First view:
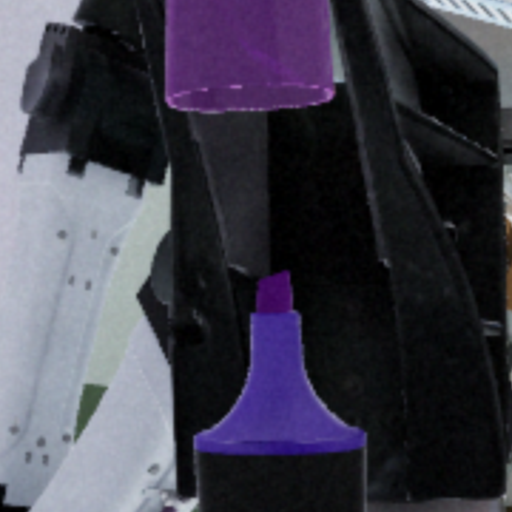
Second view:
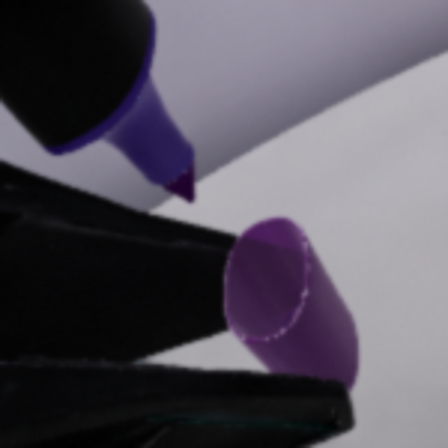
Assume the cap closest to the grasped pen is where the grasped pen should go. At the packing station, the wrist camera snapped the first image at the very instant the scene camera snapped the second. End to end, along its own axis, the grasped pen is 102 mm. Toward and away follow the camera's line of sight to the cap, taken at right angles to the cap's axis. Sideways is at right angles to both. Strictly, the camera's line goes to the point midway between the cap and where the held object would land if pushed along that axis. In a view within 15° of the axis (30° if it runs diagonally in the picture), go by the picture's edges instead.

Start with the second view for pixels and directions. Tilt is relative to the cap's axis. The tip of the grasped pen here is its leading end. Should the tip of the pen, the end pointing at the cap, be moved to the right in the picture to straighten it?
No
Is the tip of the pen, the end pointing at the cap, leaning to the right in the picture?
Yes
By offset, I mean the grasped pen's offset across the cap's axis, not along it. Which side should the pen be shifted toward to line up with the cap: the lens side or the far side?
the far side
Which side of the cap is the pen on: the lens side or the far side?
the lens side
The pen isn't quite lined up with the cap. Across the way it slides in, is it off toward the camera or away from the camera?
toward
